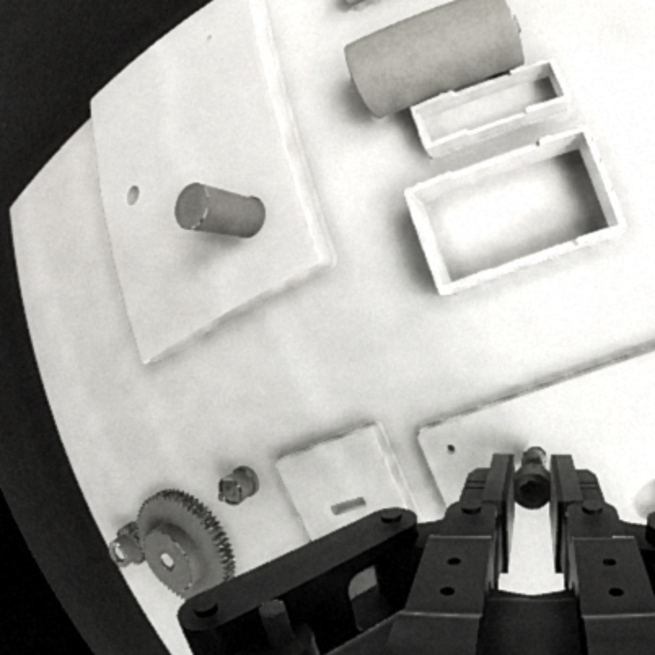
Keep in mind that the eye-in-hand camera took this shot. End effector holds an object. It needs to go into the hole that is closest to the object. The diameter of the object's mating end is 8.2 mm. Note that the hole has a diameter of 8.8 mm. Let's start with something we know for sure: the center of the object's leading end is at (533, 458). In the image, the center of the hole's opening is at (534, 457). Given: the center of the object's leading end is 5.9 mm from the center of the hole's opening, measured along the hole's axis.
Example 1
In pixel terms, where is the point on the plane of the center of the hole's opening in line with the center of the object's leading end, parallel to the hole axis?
(534, 453)
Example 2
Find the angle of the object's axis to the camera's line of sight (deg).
21°
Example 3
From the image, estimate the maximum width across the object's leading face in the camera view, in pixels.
23 px
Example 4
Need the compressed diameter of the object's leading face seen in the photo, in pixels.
21 px
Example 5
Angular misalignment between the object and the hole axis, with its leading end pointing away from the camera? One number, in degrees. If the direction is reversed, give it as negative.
-3
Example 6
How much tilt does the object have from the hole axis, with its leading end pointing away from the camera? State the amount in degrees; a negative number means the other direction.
-3
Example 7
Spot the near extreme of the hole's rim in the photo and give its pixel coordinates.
(535, 446)
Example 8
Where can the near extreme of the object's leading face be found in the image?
(534, 447)
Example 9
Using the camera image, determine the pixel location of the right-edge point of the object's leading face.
(545, 459)
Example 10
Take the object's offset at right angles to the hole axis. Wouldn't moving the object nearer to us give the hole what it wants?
No
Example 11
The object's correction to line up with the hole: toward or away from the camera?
Away
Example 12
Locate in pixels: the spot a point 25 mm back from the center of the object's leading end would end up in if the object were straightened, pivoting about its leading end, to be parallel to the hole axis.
(532, 483)
